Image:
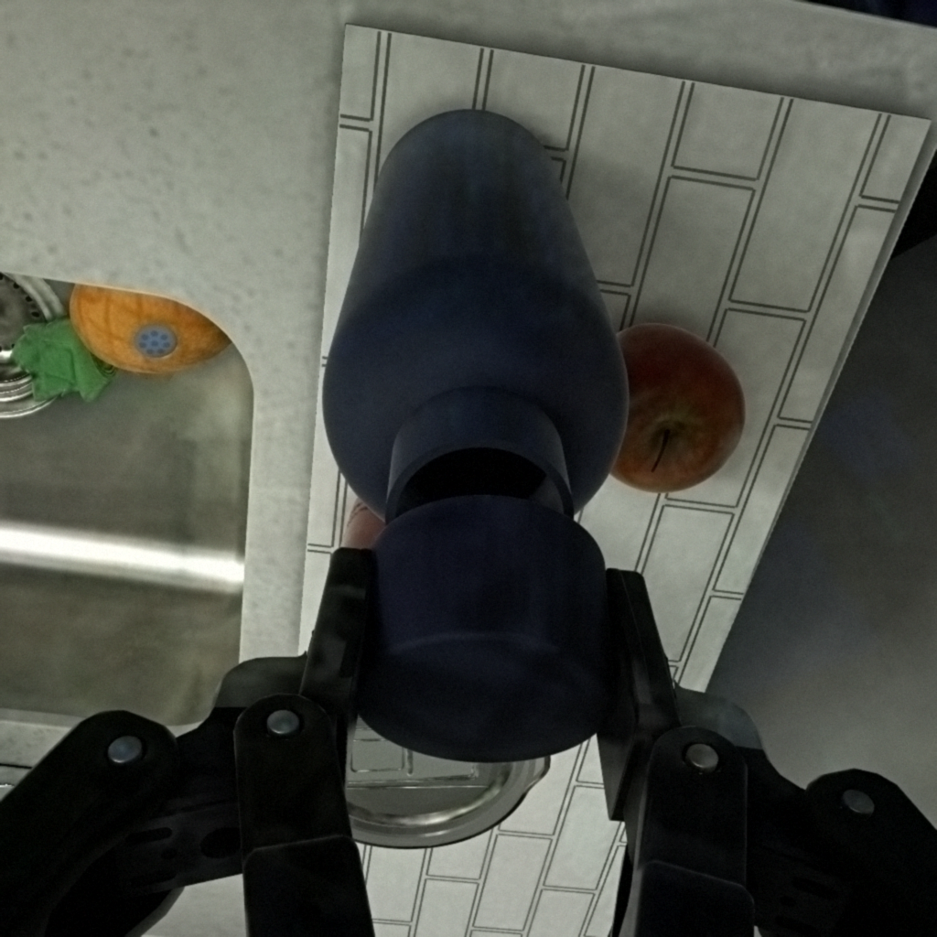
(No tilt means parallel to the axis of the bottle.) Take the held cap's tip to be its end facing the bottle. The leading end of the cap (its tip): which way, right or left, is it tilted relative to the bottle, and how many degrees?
Right, 3°
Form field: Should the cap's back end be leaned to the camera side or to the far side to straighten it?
The back end should be leaned 16° to the camera side.
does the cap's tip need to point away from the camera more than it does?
yes
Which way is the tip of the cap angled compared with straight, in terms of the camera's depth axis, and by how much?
Toward the camera, 16°
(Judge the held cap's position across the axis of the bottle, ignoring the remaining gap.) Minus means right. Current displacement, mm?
-0.8 mm
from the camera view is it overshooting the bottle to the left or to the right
to the right
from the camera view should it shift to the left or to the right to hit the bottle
to the left
